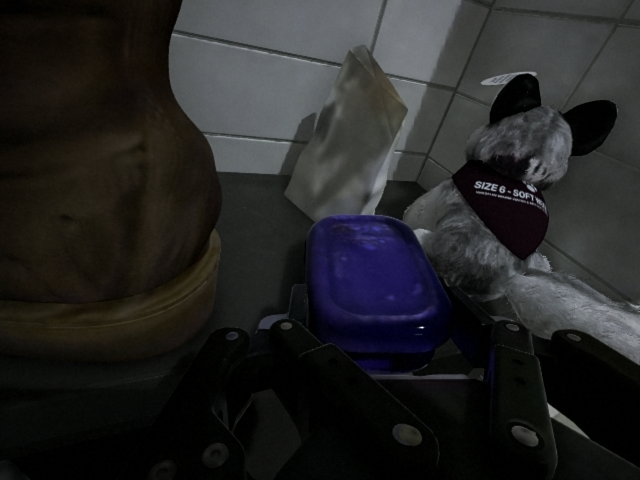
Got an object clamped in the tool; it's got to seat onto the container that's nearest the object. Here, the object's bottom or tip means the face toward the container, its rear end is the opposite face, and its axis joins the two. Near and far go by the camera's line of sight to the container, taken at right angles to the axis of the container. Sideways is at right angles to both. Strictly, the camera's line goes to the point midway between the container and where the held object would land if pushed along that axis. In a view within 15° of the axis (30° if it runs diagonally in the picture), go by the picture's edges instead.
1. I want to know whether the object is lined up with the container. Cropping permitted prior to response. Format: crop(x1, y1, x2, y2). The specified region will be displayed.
crop(190, 150, 520, 480)
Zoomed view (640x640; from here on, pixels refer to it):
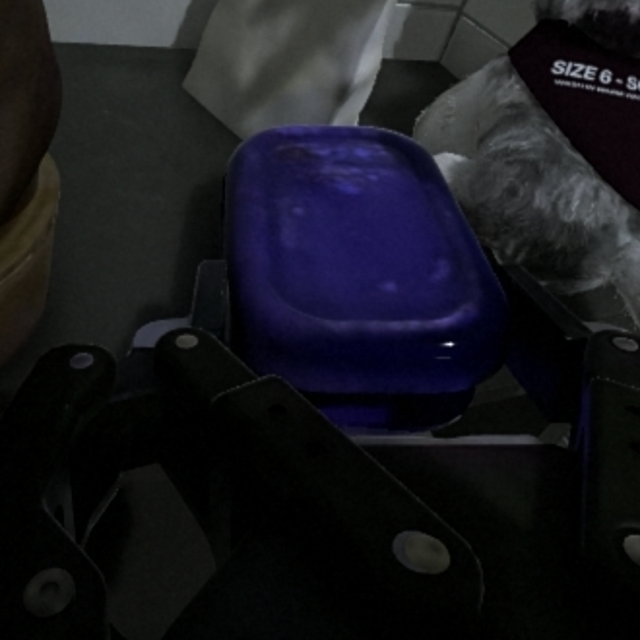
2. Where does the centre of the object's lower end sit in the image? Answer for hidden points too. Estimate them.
[345, 236]
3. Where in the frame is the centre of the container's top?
[334, 262]
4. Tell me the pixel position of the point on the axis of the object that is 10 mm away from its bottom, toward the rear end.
[349, 209]
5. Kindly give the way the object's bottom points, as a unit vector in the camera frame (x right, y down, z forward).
[-0.02, 0.84, 0.54]
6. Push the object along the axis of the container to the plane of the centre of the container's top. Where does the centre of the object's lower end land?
[331, 271]
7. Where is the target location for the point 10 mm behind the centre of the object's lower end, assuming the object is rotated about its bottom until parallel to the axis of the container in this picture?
[356, 211]
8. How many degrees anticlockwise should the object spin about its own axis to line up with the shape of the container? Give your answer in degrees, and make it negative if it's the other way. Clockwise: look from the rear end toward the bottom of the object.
+1
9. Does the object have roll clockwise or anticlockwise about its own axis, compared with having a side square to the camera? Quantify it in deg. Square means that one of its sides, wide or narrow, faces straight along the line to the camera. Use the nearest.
13° anticlockwise
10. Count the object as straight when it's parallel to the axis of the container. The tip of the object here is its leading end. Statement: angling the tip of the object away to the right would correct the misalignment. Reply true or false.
false
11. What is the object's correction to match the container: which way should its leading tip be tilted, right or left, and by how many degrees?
Left, 12 degrees
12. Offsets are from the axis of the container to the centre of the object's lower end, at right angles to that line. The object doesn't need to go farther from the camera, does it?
Yes, it does.
